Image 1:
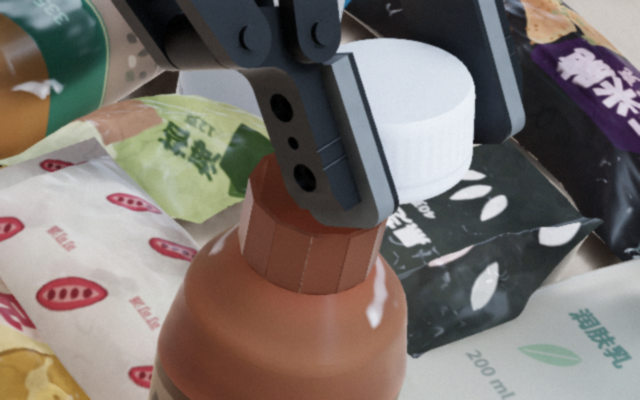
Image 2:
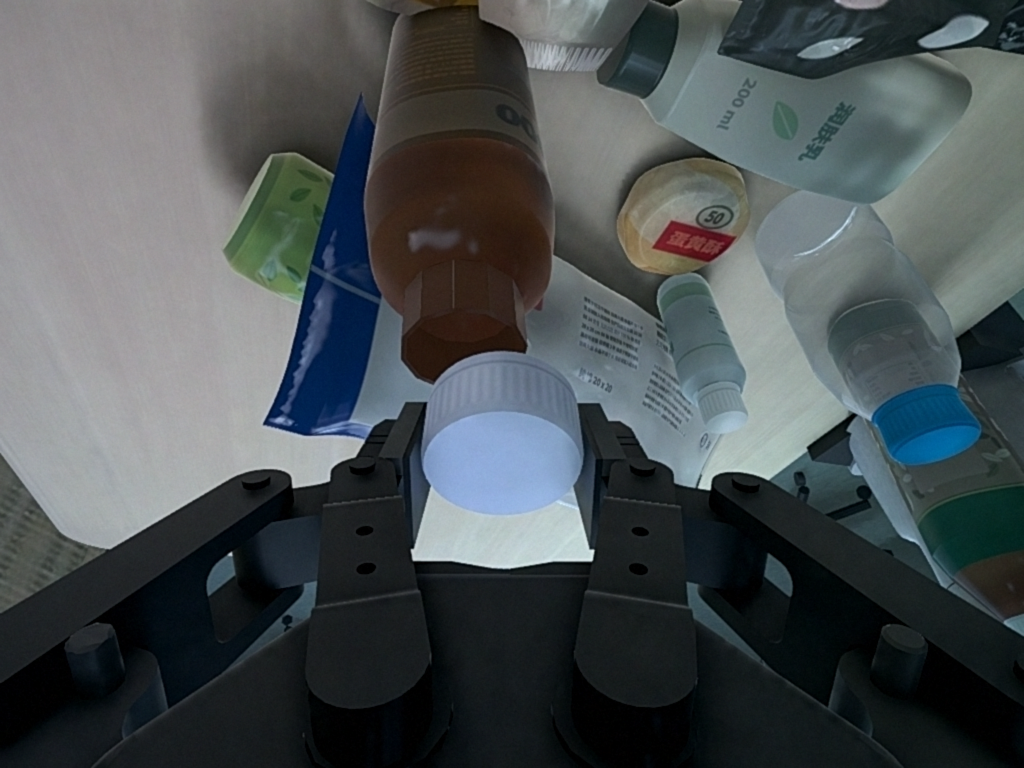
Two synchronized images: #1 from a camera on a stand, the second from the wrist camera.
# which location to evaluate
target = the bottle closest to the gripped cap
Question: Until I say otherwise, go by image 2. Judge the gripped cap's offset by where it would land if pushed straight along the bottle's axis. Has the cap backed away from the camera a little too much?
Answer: Yes
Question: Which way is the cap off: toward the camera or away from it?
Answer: Away from the camera, 9.1 mm.
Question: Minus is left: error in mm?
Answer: 9.4 mm
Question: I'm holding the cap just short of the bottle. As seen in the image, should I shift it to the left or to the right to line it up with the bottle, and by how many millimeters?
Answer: To the left, 9.4 mm
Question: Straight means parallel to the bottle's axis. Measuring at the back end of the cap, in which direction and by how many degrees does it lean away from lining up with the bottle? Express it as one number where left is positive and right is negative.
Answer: +3°
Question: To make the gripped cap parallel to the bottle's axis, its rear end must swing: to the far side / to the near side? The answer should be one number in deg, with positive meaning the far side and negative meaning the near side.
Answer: 11
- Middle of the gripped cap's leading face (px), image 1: (386, 158)
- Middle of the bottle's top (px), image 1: (320, 191)
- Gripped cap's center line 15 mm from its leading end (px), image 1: (387, 102)
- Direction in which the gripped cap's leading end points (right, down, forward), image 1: [0.00, 0.82, 0.57]
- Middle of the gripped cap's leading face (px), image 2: (502, 406)
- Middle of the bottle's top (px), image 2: (464, 352)
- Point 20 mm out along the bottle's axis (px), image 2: (465, 416)
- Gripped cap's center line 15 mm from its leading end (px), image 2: (502, 449)
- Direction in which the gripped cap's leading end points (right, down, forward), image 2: [-0.01, -0.66, 0.75]
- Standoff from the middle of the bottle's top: 11.3 mm
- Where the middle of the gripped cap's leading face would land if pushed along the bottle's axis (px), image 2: (500, 373)
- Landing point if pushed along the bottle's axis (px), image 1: (376, 196)
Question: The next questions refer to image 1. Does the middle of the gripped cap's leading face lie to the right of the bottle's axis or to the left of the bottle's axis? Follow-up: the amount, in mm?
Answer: 12.7 mm right
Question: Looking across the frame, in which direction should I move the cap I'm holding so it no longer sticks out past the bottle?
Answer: To the left.
